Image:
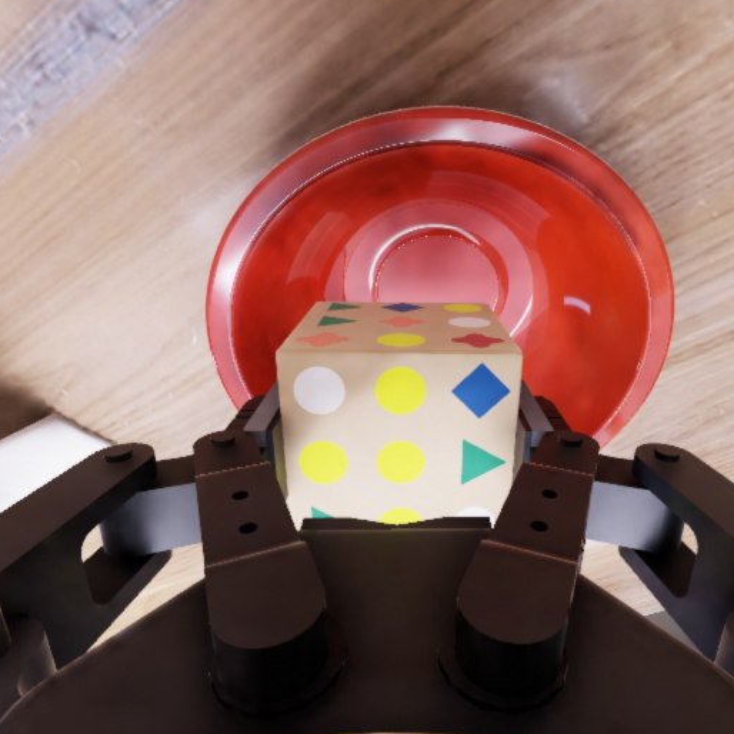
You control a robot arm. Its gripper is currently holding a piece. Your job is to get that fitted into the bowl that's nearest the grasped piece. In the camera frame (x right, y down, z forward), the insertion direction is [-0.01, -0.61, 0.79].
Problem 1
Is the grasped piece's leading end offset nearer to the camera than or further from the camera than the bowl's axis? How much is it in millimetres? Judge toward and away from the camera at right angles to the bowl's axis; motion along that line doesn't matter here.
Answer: further, 0.6 mm
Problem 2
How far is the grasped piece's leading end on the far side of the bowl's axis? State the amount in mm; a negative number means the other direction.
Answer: 0.6
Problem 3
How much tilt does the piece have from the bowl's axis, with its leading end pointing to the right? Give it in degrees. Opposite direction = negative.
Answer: -1.6
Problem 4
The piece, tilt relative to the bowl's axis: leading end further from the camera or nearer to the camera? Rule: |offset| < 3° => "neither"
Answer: further
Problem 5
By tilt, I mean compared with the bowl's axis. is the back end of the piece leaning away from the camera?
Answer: no
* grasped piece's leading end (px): [402, 382]
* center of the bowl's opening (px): [440, 361]
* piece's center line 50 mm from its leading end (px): [401, 450]
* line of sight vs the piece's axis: 20.2°
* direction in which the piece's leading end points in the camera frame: [-0.04, -0.34, 0.94]
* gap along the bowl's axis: 12.0 mm
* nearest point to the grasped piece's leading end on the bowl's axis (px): [440, 381]
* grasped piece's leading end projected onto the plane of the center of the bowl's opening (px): [403, 362]
